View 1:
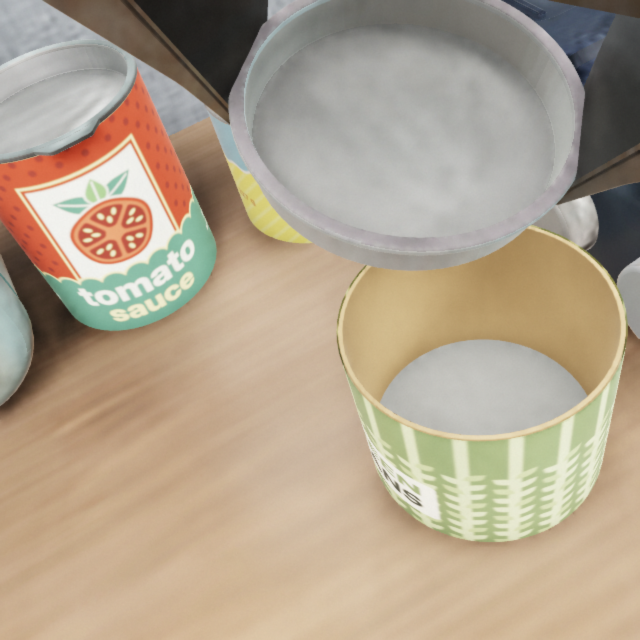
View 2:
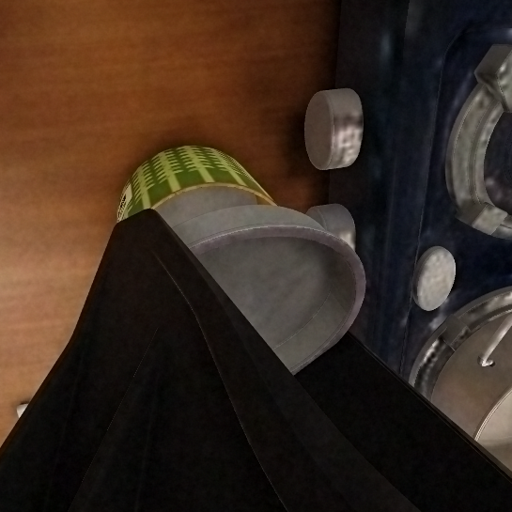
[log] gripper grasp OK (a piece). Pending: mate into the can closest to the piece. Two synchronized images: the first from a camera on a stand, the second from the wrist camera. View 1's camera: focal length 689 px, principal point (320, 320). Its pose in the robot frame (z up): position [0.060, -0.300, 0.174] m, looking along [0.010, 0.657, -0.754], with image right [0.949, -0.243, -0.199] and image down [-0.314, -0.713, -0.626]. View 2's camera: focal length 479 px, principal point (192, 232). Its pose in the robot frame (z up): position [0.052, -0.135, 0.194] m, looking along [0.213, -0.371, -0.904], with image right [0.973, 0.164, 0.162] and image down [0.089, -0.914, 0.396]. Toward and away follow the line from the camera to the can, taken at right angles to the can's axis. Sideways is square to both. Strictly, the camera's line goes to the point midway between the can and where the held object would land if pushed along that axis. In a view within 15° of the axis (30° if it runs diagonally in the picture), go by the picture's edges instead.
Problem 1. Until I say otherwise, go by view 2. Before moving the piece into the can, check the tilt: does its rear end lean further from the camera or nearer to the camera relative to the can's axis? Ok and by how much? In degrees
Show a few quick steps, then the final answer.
If it were straight, the piece would be seen about 34° from end-on
It's seen about 53° from end-on
Its rear end leans 53 - 34 = 19° further from the camera, so its leading end points nearer to the camera
Answer: 19° further
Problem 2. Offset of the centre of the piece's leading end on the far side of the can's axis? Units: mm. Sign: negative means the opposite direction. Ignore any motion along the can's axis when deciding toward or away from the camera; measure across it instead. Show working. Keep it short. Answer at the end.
View 2: leading end at (225, 297), can at (211, 270)
View 1: leading end at (401, 138), can at (474, 316)
Let g be the gap along the axis, d the offset away from view 2's camera, and s the offset to the right in view 2
s ≈ 0.6 mm
In view 2 it looks 7.6 mm out along the axis: 0.5 g + 0.86 d = 7.6
In view 1 it looks 34.6 mm out along the axis: 0.63 g - 0.49 d + 0.61 s = 34.6
Solving: g = 42.2 mm, d = -15.7 mm
Answer: -15.7
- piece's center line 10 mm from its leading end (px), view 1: (409, 100)
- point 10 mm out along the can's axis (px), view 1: (473, 286)
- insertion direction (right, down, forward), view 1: [0.20, 0.63, 0.75]
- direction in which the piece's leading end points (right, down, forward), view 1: [-0.02, 0.44, 0.90]
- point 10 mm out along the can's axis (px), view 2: (217, 284)
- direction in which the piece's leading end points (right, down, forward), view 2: [-0.25, -0.65, 0.72]
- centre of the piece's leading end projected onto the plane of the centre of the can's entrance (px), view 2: (196, 231)
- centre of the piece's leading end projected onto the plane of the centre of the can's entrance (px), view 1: (421, 285)
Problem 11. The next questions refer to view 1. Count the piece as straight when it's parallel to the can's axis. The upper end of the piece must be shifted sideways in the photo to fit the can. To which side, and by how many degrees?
Left, 13°
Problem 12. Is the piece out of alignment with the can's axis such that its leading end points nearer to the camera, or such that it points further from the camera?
further
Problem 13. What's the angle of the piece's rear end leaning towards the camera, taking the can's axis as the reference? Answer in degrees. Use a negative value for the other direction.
14
